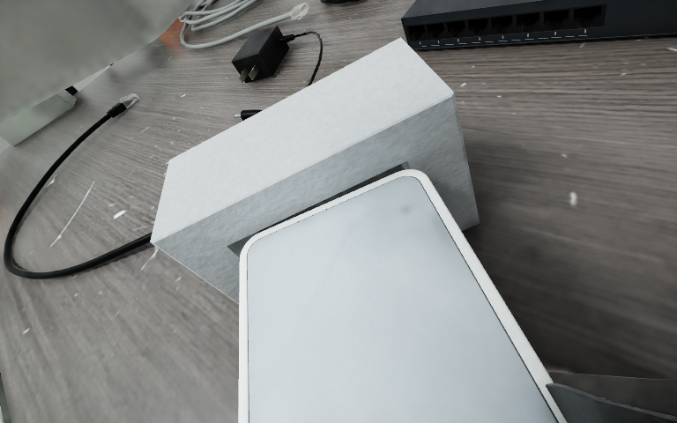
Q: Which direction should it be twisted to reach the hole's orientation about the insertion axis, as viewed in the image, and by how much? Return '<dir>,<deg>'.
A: counterclockwise,2
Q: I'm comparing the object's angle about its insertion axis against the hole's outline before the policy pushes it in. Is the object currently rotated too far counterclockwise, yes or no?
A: No.
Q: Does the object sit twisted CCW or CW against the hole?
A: It sits twisted 2° CW.
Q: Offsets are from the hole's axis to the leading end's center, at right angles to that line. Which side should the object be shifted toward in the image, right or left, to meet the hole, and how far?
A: Left, 3.9 mm
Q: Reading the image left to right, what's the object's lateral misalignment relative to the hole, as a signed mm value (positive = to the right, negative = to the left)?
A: +3.9 mm
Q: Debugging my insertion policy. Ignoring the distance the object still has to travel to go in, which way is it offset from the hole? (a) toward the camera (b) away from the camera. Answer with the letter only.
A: a
